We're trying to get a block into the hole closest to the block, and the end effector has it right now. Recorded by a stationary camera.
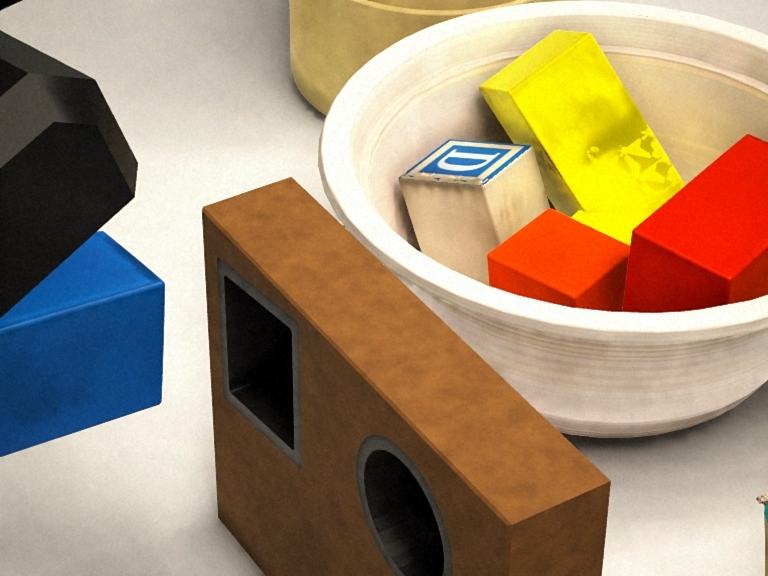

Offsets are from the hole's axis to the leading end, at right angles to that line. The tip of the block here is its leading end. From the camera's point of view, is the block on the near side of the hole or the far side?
The near side.
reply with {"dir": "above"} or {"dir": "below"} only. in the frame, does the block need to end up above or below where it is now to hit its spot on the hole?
{"dir": "below"}
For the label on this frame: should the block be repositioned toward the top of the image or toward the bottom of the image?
Bottom
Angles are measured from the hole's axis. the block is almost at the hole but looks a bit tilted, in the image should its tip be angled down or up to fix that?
its tip should be angled up.
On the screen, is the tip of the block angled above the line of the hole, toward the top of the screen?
No
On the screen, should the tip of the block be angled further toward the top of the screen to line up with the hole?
Yes
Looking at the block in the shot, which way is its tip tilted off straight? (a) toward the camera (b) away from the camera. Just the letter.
b
